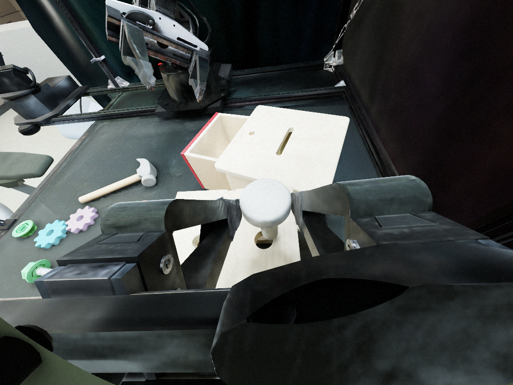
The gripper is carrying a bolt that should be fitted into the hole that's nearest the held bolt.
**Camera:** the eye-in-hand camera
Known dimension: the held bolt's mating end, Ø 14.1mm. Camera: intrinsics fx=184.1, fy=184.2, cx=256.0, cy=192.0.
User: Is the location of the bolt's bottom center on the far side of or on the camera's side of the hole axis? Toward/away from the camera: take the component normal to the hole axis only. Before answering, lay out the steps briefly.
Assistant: Bottom at x=270, y=232, hole at x=263, y=239
Gap along the axis ≈ 0.8 mm
Pushed straight in, it lands at x=270, y=233
Its miss has a component of 5.3 px away from the camera
Scale that way ≈ 1.09 px/mm
Offset = 5.3 / 1.09 = 4.9 mm
Answer: Far side
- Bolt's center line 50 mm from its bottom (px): x=265, y=202
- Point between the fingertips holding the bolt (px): x=265, y=201
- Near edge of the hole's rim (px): x=265, y=248
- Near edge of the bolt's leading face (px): x=271, y=240
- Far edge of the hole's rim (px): x=262, y=230
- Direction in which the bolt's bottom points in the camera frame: [0.12, 0.58, 0.81]
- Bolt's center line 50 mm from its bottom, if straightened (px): x=265, y=203
